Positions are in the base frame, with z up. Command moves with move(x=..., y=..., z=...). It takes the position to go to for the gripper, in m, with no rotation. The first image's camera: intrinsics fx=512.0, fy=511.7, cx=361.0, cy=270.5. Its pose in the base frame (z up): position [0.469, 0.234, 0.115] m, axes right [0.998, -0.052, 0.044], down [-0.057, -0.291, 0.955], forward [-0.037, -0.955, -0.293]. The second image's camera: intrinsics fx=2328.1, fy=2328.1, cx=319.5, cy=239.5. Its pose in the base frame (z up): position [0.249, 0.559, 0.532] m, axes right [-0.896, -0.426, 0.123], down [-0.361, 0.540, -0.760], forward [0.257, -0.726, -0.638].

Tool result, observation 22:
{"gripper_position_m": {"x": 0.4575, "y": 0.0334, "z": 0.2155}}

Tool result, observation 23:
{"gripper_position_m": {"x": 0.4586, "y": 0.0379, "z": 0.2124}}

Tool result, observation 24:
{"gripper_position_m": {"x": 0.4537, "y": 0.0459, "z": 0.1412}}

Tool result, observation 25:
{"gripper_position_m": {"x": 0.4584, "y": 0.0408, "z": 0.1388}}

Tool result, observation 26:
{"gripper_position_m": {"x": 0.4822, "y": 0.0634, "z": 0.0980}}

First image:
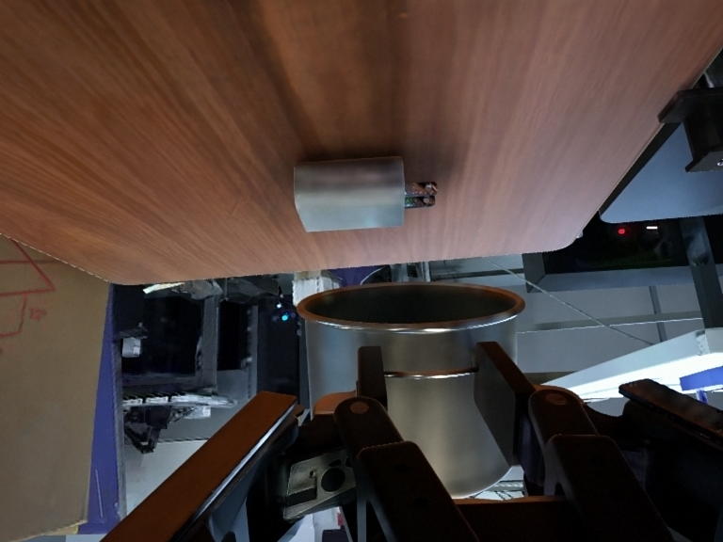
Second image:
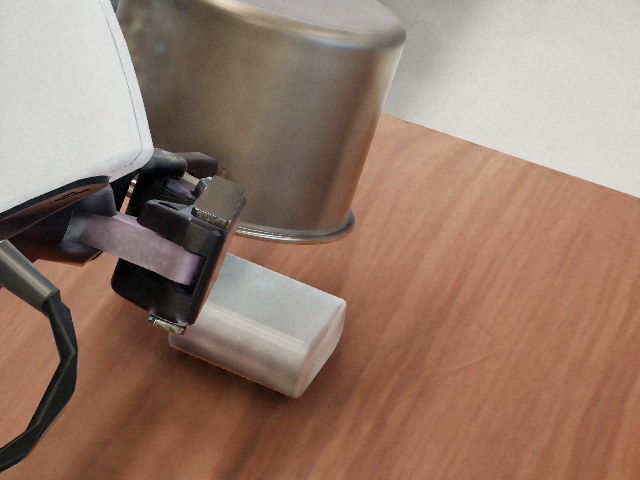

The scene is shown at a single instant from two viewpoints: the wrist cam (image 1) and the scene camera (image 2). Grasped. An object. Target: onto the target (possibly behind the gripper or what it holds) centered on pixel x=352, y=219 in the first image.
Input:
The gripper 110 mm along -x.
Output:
move(x=0.3722, y=0.0634, z=0.0980)
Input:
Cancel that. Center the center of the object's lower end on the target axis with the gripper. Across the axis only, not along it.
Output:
move(x=0.4594, y=0.0626, z=0.0980)
